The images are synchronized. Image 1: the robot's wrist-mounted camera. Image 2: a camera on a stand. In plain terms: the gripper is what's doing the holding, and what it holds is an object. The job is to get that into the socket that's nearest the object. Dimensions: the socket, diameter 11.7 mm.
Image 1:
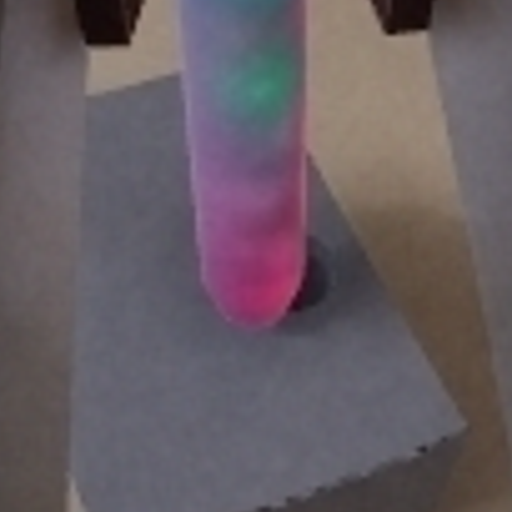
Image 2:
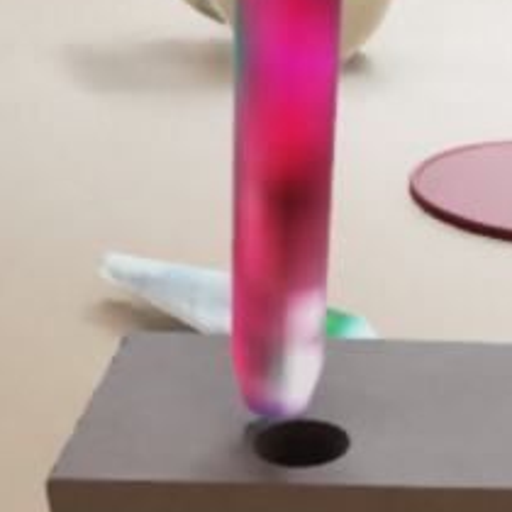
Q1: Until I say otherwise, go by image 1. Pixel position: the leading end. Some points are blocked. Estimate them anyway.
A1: (253, 299)

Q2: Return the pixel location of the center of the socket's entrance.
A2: (286, 270)

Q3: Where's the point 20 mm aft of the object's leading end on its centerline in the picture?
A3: (249, 200)

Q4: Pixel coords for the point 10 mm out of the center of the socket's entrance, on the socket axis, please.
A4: (287, 230)

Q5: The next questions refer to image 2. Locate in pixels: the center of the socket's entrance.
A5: (301, 442)

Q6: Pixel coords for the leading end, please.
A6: (276, 401)

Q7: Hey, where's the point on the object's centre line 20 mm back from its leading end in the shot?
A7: (280, 251)

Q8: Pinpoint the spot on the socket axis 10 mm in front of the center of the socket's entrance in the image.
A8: (297, 369)

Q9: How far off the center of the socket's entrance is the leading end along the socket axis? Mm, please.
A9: 2.7 mm

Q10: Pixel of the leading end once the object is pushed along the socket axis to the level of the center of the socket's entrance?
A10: (277, 420)

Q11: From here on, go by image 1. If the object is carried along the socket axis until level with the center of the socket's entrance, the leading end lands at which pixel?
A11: (253, 309)

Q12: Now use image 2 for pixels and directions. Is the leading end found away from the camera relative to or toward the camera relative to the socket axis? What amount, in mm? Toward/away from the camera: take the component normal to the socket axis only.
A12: 5.9 mm away

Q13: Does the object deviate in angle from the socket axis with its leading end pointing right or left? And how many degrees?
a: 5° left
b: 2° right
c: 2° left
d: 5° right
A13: a

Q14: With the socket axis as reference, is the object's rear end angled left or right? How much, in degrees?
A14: 5° right

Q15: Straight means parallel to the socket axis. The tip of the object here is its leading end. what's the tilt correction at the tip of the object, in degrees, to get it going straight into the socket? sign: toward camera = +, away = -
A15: +2°

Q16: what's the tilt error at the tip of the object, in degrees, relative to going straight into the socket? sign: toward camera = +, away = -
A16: -2°

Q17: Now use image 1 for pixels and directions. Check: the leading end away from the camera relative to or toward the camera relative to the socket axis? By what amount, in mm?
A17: 5.4 mm toward

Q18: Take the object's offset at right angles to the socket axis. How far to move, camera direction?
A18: 5.4 mm away from the camera.
